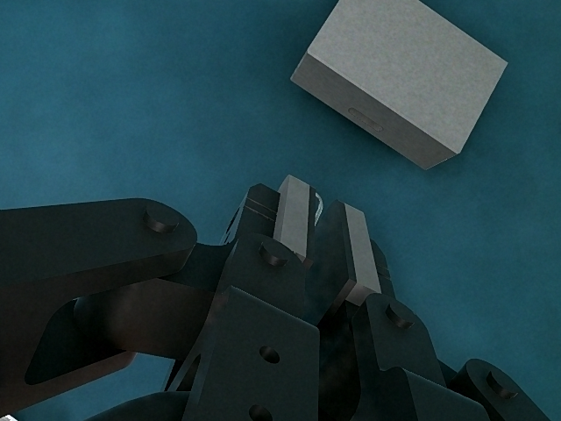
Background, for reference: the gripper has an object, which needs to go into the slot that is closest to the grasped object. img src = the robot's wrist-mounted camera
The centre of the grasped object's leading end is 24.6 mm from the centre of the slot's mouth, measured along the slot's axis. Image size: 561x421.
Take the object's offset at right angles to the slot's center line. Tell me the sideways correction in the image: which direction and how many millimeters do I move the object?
Right, 1.9 mm
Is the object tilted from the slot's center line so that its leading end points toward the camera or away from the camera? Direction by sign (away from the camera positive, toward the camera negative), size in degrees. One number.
10
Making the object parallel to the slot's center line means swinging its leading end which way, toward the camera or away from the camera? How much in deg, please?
10° toward
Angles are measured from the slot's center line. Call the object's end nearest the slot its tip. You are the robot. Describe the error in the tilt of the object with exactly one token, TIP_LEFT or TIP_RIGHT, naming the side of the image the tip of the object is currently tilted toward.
TIP_LEFT
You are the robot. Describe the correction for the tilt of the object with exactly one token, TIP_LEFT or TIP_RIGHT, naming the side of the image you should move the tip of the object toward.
TIP_RIGHT
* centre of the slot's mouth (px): (365, 119)
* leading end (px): (314, 191)
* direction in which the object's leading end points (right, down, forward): [0.39, -0.82, 0.42]
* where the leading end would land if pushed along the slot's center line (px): (359, 115)
